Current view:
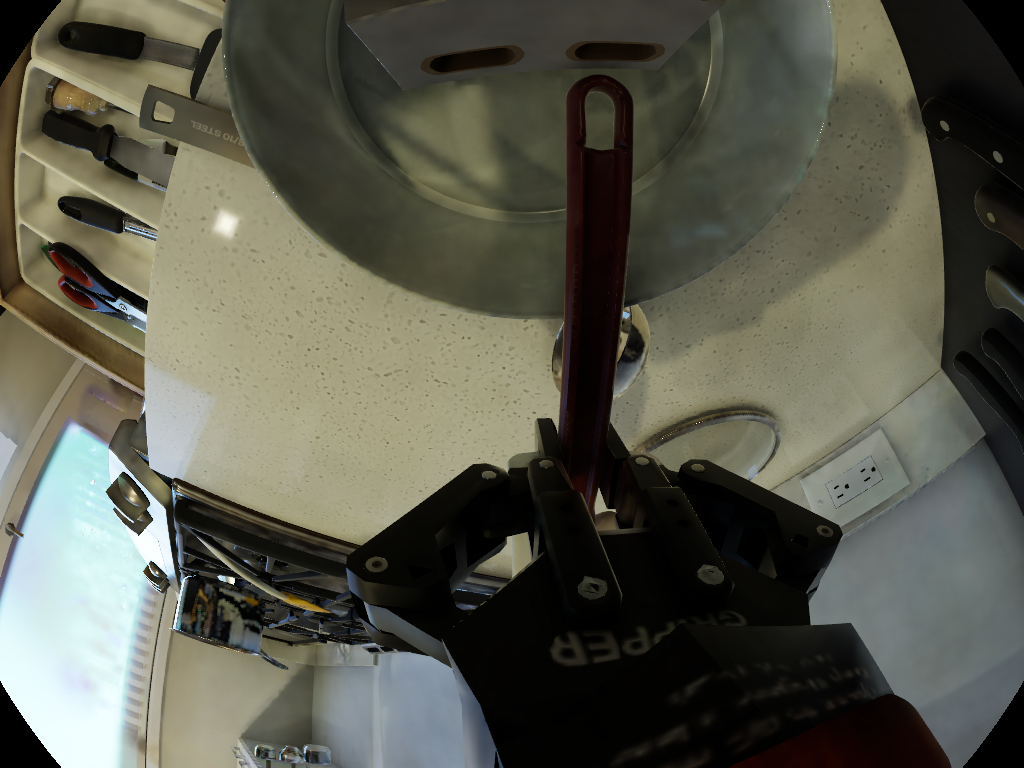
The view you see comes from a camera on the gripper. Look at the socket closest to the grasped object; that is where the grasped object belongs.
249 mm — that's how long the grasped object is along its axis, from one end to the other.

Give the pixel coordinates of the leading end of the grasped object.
[599, 75]
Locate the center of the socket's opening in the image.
[615, 51]
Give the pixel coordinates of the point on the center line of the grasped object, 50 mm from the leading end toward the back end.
[597, 233]
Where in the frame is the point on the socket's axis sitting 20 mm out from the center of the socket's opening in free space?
[626, 116]
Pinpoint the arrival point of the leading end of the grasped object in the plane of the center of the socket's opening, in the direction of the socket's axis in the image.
[598, 66]
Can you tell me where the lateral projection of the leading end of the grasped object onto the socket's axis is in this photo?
[617, 60]
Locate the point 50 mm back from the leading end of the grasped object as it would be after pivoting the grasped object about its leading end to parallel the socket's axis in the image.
[619, 233]
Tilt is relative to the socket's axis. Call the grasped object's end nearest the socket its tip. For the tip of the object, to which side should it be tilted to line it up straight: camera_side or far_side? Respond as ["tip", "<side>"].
["tip", "far_side"]
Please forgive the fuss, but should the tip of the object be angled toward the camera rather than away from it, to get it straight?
No
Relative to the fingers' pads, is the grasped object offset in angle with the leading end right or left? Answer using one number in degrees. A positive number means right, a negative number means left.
-1
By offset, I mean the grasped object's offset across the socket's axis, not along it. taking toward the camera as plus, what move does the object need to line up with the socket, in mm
+10.5 mm
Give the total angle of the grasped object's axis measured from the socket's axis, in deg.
8 degrees
